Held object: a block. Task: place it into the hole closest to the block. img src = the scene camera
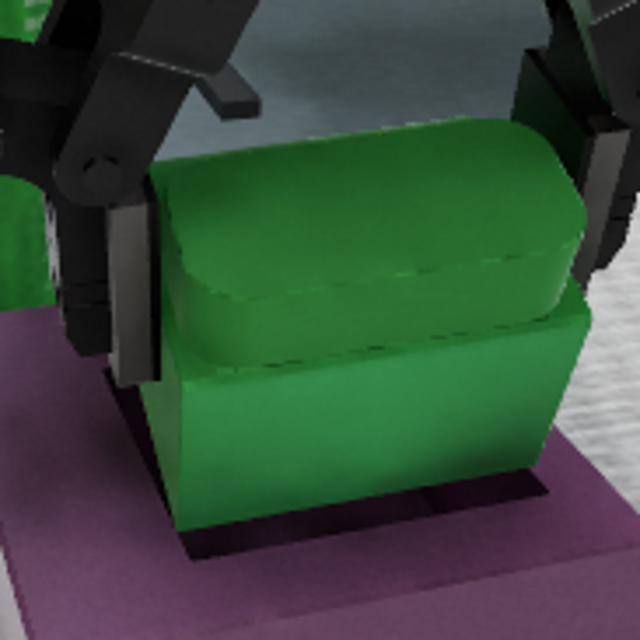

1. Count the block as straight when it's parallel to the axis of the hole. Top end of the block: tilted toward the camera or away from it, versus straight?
Toward
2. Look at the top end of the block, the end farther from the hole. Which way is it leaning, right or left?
Right
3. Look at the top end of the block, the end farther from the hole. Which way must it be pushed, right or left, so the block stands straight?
Left
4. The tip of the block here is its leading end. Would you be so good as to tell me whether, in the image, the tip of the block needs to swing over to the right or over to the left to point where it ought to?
It needs to swing 4° over to the right.
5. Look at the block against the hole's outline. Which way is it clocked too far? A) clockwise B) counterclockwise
A
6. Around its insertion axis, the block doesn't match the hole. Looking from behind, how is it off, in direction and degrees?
Clockwise by 3°
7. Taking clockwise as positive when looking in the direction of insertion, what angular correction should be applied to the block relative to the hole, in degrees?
-3°
